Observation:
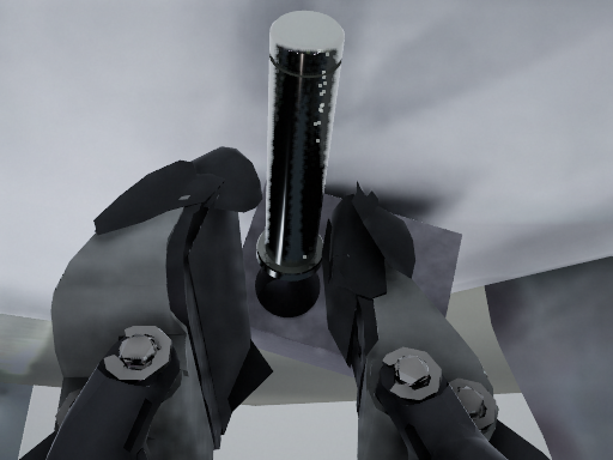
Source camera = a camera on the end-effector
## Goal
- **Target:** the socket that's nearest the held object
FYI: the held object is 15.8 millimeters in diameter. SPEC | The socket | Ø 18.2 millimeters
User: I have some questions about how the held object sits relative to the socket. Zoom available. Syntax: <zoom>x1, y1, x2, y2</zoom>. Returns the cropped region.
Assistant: <zoom>100, 0, 450, 350</zoom>
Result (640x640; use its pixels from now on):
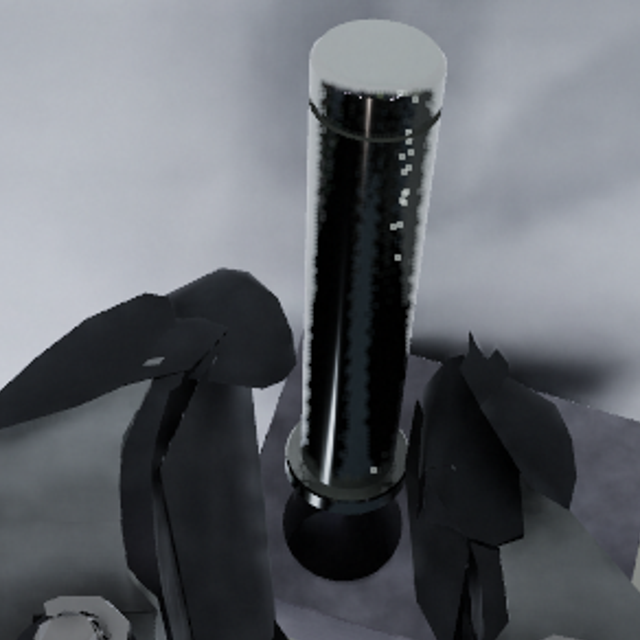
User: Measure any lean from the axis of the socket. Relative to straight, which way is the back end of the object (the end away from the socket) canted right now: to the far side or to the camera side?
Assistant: Far side
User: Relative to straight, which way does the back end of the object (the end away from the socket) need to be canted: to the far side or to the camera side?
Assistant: Camera side
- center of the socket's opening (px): (342, 522)
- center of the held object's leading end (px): (347, 465)
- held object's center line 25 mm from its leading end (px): (357, 327)
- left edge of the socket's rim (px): (283, 514)
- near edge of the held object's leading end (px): (339, 516)
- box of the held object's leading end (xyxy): [285, 418, 408, 516]
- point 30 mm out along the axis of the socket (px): (352, 459)
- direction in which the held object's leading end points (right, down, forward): [-0.07, 0.64, 0.77]
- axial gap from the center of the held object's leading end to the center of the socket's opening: 27.4 mm
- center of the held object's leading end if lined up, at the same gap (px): (351, 466)
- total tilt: 19 deg
